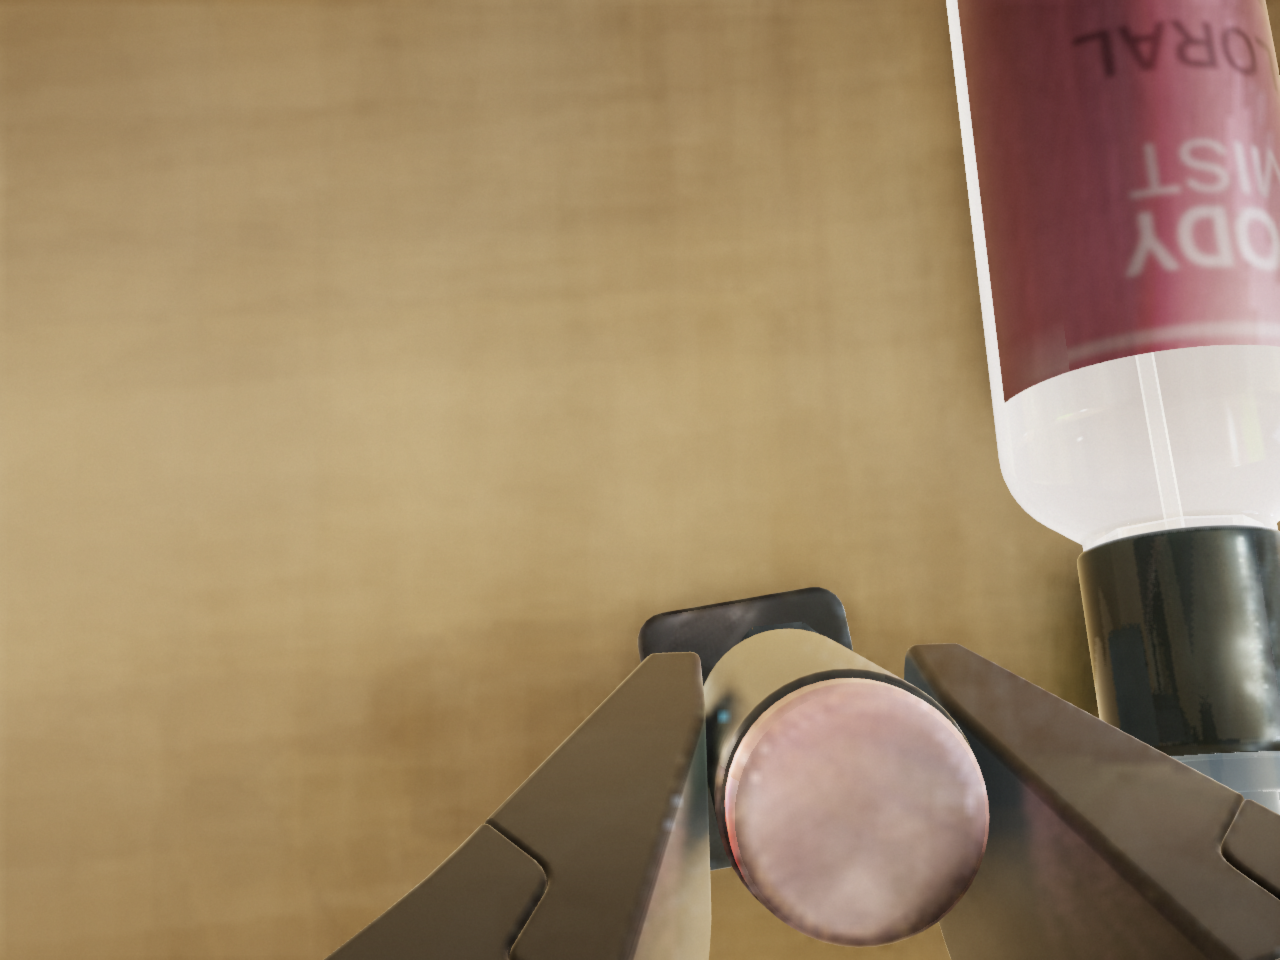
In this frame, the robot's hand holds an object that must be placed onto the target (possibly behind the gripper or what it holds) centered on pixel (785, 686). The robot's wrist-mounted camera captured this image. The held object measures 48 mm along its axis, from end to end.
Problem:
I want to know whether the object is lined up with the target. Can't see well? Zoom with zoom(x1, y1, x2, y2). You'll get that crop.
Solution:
zoom(570, 490, 950, 870)
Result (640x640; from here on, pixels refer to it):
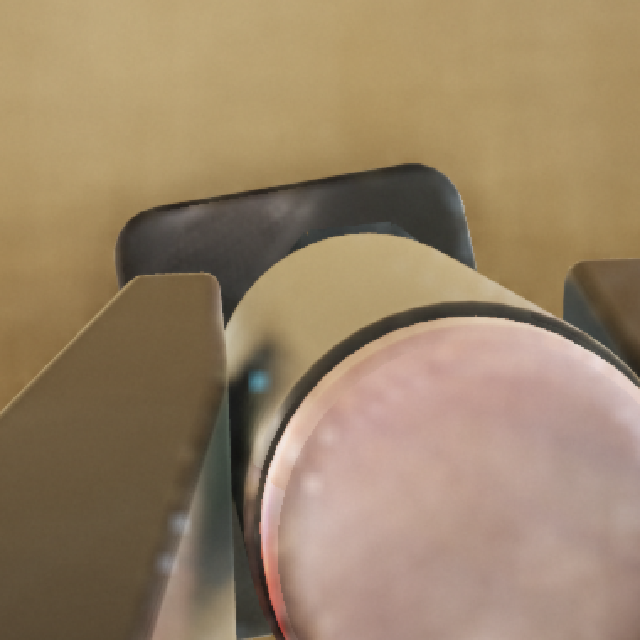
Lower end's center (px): [368, 389]
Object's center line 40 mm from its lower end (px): [462, 515]
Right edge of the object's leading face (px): [524, 388]
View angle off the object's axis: 8 degrees
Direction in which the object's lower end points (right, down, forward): [0.02, 0.06, 1.00]
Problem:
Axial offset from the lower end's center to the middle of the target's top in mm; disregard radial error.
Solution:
Unclear when looking along the axis: roughly 0 to 11 mm. A look from the side would help.
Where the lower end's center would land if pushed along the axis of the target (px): [365, 393]
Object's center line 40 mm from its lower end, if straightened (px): [454, 290]
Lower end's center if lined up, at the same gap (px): [365, 326]
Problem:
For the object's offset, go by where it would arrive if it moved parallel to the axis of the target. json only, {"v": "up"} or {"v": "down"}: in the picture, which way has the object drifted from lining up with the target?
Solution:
{"v": "down"}
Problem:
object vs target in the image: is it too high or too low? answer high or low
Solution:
low
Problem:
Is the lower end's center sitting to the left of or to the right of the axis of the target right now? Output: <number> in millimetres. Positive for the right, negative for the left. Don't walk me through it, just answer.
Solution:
0
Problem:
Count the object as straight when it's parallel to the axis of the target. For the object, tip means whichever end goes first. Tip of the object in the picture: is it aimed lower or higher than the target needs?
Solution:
higher
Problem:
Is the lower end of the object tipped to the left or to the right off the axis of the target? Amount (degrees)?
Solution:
0 degrees
